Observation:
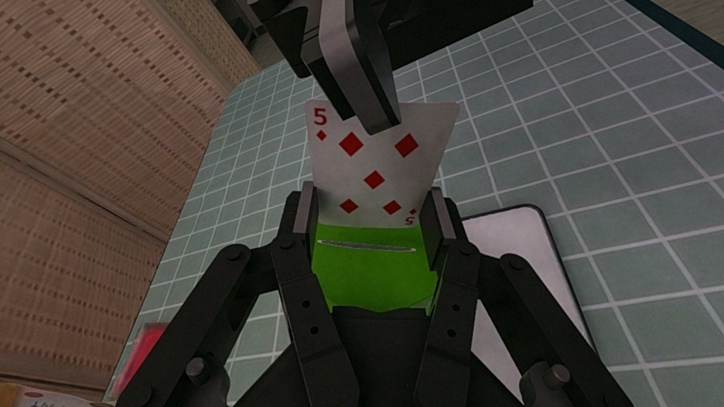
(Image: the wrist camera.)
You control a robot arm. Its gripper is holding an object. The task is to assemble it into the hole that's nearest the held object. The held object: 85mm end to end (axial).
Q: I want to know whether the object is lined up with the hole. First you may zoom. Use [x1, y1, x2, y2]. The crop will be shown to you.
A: [290, 60, 570, 340]
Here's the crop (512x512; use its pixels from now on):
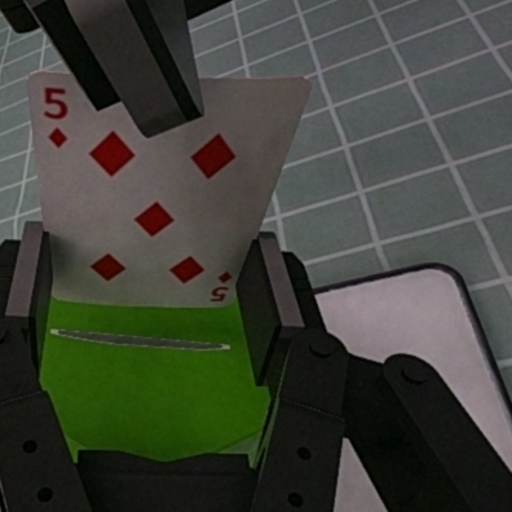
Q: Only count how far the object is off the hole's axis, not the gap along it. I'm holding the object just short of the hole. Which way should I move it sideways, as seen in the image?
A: Right.
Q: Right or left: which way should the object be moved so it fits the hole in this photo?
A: right
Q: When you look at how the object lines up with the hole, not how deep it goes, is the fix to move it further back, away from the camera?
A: Yes
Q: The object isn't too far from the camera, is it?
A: No, it isn't.
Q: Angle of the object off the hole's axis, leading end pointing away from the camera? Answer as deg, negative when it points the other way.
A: 14.5
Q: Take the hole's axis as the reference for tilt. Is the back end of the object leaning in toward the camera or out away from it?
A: toward
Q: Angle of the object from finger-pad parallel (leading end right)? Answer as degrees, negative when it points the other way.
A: 0.5
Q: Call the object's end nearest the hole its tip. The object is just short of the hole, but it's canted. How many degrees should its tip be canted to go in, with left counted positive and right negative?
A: +2.6°
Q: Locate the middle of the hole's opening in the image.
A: (141, 341)
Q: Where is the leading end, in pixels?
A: (141, 304)
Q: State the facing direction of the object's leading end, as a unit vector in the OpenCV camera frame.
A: [-0.06, 0.56, 0.82]
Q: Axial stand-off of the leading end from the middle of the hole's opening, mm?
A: 24 mm
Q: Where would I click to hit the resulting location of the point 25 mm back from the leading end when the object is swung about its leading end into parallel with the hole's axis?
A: (156, 242)
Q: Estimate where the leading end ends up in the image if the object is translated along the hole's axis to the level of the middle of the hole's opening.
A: (130, 354)
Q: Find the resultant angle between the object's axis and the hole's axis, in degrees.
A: 14.7
